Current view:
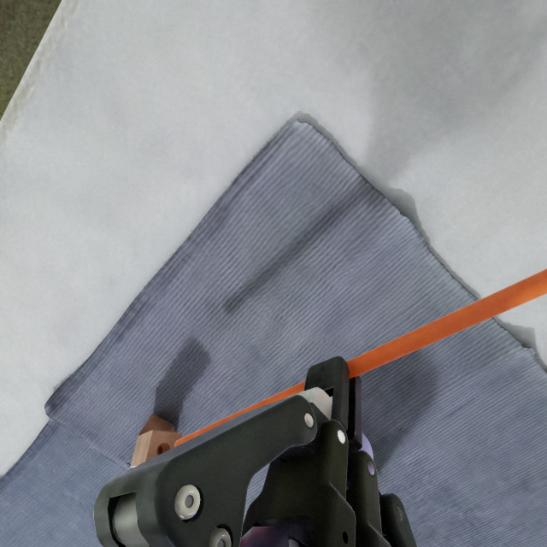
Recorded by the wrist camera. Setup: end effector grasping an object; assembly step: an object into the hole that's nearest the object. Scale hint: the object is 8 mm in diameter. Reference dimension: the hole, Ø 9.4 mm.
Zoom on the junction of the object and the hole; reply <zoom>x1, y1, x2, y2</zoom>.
<zoom>140, 400, 240, 500</zoom>
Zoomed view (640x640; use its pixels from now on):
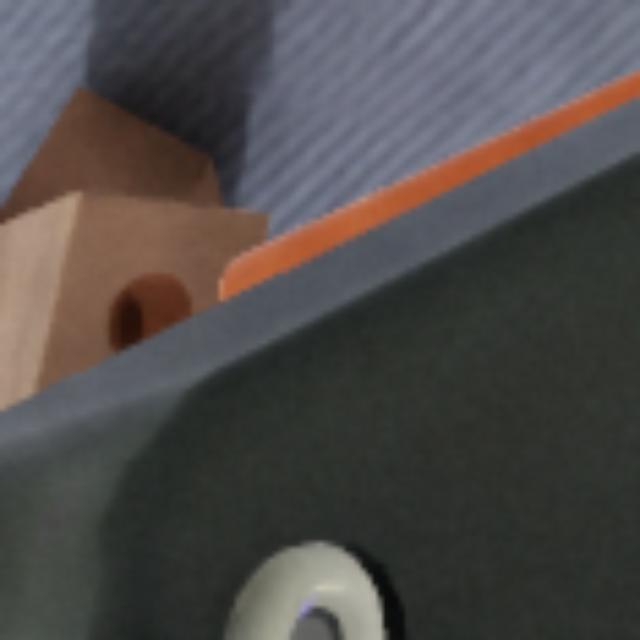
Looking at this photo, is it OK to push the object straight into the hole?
Not yet. Swing the object's tail end 6° down in the image and 18° towards the camera, pivoting on its leading end. Then push it straight in.
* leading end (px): [249, 296]
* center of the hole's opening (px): [150, 319]
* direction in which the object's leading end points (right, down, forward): [-0.77, 0.51, 0.39]
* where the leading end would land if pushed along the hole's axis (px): [151, 322]
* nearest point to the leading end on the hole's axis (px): [249, 293]
